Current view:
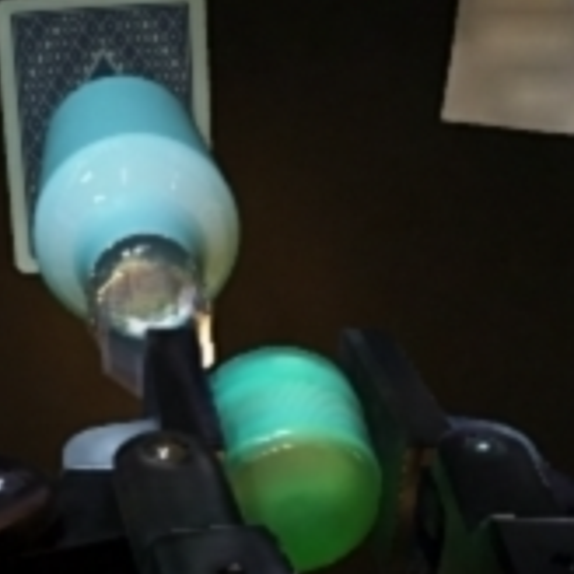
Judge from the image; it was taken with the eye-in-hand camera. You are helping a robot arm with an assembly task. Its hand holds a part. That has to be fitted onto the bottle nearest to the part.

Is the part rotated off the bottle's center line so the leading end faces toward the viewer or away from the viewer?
Toward

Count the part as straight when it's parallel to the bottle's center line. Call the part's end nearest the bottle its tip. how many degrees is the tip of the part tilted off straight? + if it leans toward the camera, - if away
+8°

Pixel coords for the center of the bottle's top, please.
[155, 345]

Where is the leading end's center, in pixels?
[272, 422]

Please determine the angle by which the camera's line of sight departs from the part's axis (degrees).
35

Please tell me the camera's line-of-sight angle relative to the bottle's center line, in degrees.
23

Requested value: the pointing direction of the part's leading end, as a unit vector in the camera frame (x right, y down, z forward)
[0.02, -0.53, 0.85]

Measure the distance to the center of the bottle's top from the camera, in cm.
20.2 cm

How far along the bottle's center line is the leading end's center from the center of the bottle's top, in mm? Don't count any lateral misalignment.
38 mm

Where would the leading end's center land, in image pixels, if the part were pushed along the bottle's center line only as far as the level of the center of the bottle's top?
[238, 327]
